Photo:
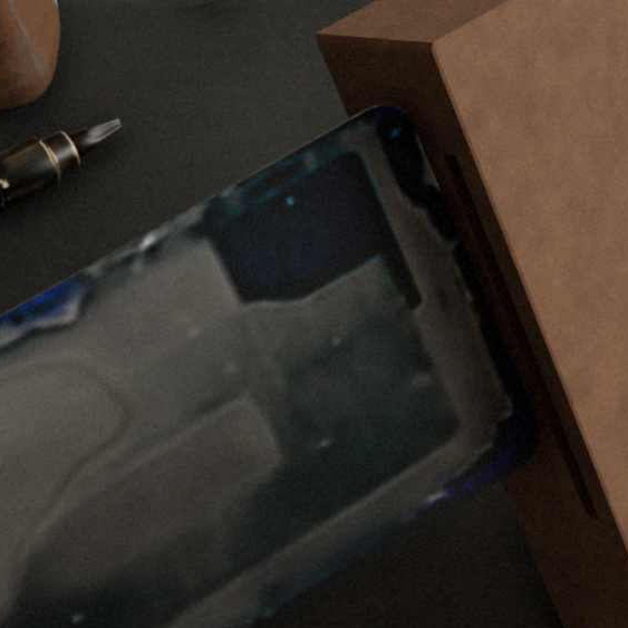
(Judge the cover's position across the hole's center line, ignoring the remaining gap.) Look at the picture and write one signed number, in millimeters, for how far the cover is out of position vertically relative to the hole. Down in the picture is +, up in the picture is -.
-15 mm

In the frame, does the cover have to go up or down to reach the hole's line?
It has to go down in the frame.

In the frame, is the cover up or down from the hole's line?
It's up from the line in the frame.
